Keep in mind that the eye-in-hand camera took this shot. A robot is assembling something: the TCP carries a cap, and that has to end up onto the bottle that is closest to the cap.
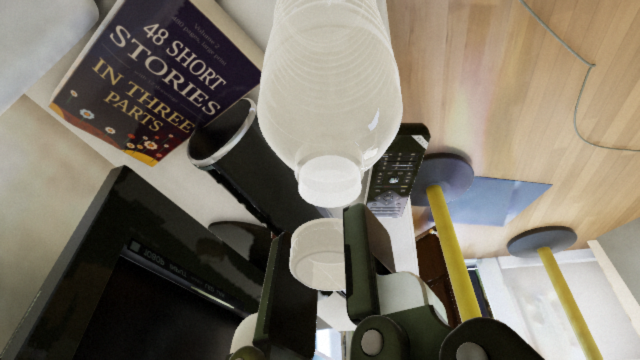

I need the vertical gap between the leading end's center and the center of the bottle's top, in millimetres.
13.1 mm

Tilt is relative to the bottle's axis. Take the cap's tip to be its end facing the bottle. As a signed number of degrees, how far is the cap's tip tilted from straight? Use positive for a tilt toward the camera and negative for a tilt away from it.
-9.4°

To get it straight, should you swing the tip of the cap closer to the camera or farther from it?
closer

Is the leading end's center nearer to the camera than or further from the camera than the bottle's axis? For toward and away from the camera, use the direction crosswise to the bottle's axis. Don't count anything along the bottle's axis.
Further

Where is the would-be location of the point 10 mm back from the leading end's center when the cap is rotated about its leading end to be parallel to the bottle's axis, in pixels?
(330, 270)

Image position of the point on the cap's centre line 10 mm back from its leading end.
(329, 268)

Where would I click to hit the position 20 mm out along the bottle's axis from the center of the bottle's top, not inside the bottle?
(330, 242)

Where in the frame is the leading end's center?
(330, 243)

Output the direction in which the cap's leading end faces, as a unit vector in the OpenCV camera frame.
[0.04, -0.66, 0.75]

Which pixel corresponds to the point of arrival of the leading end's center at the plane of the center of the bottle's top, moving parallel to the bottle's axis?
(329, 212)

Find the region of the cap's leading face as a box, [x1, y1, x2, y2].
[291, 217, 369, 265]

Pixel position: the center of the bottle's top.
(329, 190)

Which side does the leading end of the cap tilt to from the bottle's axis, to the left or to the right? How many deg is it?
Right, 1.3 degrees

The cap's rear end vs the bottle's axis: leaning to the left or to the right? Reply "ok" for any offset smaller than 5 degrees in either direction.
ok
